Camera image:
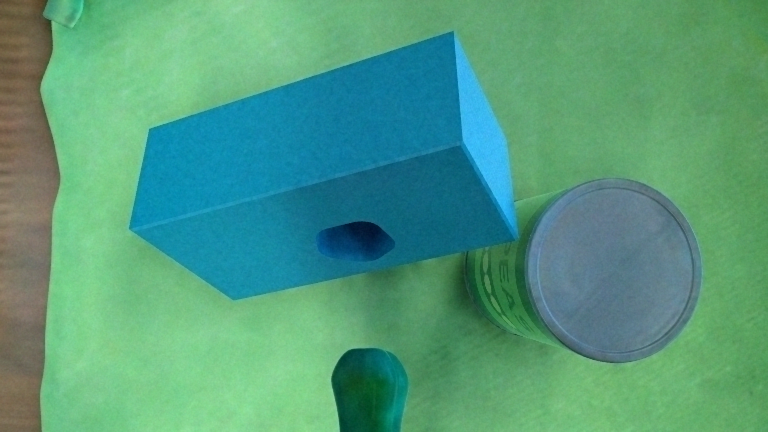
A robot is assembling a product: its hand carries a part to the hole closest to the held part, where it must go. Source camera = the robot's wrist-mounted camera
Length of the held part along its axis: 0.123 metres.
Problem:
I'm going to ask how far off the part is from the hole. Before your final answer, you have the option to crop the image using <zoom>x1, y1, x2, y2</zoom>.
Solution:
<zoom>220, 160, 490, 430</zoom>
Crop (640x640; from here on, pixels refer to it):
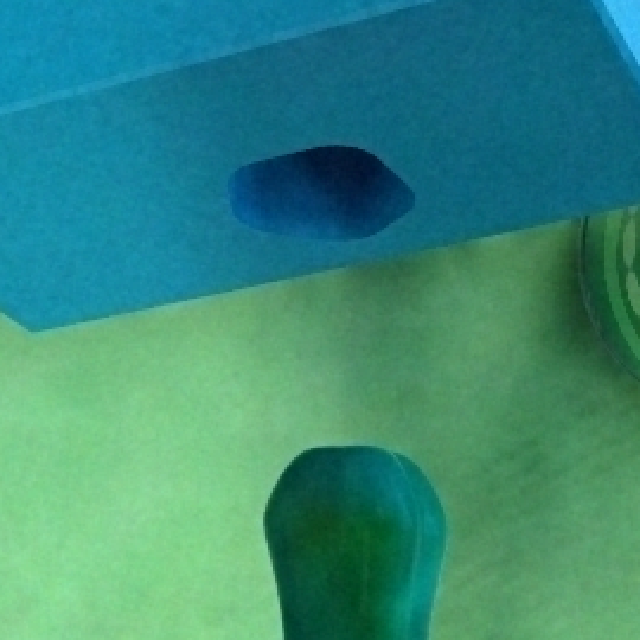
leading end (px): (354, 449)
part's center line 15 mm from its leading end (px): (352, 612)
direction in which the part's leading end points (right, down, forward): [0.00, -0.94, 0.34]
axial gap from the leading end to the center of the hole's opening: 24.0 mm
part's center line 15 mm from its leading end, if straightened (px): (353, 606)
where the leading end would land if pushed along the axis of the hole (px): (354, 228)
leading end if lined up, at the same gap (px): (318, 423)

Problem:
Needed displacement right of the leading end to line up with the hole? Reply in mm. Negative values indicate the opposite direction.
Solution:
-3.4

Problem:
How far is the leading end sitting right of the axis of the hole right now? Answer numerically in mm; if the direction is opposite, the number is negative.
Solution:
3.4

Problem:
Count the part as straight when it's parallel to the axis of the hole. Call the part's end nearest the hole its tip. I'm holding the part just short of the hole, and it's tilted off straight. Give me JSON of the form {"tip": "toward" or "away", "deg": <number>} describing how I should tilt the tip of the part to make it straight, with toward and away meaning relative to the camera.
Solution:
{"tip": "away", "deg": 12}

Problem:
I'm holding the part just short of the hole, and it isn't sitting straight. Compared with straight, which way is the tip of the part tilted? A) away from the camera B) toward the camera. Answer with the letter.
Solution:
B

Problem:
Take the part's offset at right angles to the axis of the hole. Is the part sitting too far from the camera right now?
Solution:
Yes

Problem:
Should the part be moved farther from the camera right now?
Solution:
No
